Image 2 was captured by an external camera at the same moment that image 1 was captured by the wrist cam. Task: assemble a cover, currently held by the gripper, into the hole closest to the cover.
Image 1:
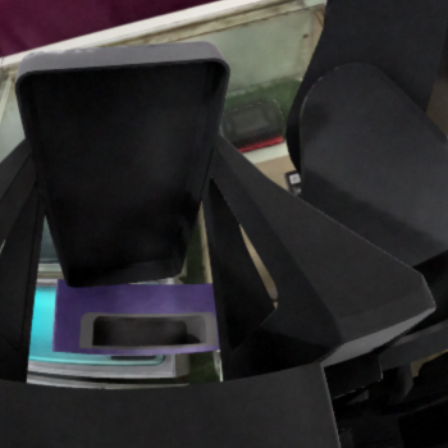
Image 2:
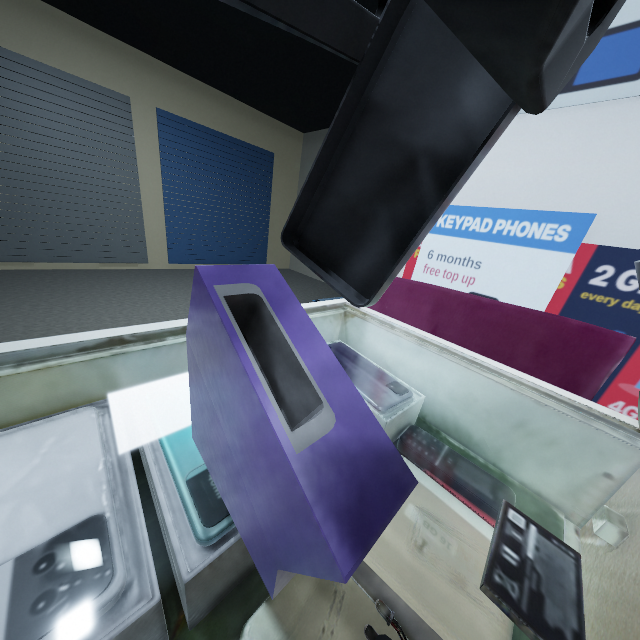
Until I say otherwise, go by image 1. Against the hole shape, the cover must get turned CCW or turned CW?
CW

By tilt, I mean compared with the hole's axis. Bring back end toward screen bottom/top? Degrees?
Toward screen bottom, 13°

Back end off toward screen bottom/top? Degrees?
Toward screen top, 13°

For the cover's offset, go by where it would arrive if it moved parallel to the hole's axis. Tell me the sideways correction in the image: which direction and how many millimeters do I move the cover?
Right, 16.2 mm

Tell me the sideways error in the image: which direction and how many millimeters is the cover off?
Left, 16.2 mm

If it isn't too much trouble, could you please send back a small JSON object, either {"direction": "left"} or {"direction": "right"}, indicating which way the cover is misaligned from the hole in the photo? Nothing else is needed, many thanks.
{"direction": "left"}

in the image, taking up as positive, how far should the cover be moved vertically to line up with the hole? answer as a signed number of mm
-24.9 mm

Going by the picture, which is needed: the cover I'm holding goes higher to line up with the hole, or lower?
lower

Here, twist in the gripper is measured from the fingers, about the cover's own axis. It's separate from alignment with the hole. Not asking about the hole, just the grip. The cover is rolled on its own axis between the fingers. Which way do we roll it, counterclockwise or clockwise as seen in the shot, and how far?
Clockwise, 6°

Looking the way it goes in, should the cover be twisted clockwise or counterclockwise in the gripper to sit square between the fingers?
It should be twisted clockwise in the gripper.

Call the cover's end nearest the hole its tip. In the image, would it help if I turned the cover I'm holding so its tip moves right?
No

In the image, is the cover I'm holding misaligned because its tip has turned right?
Yes

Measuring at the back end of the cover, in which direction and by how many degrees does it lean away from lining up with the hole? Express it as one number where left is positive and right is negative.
+10°
